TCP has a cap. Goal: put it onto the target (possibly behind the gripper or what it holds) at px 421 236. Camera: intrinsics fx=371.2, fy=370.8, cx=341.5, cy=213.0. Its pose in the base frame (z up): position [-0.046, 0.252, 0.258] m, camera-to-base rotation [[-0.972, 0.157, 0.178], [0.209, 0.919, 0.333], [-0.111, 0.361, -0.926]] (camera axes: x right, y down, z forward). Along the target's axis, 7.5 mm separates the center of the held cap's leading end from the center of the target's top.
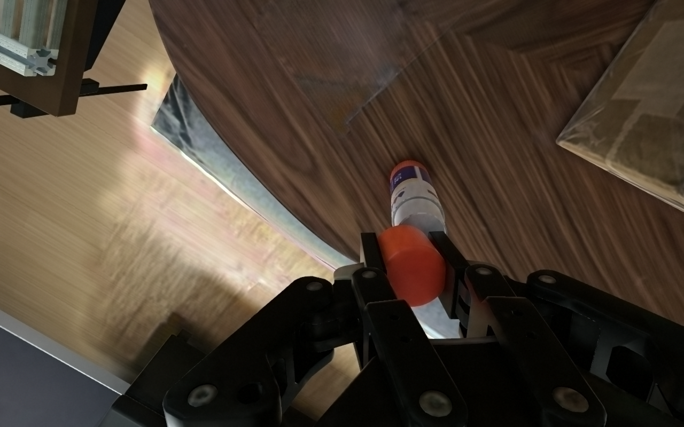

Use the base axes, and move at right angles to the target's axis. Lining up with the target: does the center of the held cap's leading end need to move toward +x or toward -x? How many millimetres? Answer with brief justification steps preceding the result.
Move to the right ≈ 10.0 mm, along [-1.00, 0.02, 0.00]
Move away from the viewer ≈ -3.5 mm, along [0.02, 1.00, 0.00]
x: 10.0 × -1.0 + -3.5 × 0.02 = -10.1 mm
Final answer: -x, 10.1 mm
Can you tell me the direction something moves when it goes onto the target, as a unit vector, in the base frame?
[0.00, 0.00, -1.00]
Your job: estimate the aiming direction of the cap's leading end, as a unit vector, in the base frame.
[0.18, 0.05, -0.98]
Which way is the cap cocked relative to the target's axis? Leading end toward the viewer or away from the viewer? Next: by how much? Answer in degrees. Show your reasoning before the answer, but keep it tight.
Leading end at (401, 252)
20 mm back along its center line: (411, 271)
If it were straight, that would be at (403, 275)
The difference has a component of 2.4 px toward the viewer
At about 2.18 px/mm, that's 2.4 / 2.18 = 1.1 mm
Its tail end leans asin(1.1 / 20) = 3° that way, so its leading end points away from the viewer
Final answer: Away, 3°
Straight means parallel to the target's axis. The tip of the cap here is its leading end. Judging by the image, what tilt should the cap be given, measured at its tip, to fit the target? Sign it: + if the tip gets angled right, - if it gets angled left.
10°
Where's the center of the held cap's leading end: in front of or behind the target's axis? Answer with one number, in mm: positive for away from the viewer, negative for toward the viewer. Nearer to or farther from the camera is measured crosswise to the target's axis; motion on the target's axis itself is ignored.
3.5
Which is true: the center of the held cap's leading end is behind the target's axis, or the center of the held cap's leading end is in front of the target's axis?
Behind
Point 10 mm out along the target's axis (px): (423, 245)
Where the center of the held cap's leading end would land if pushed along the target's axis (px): (400, 245)
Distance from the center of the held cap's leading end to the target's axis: 10.6 mm
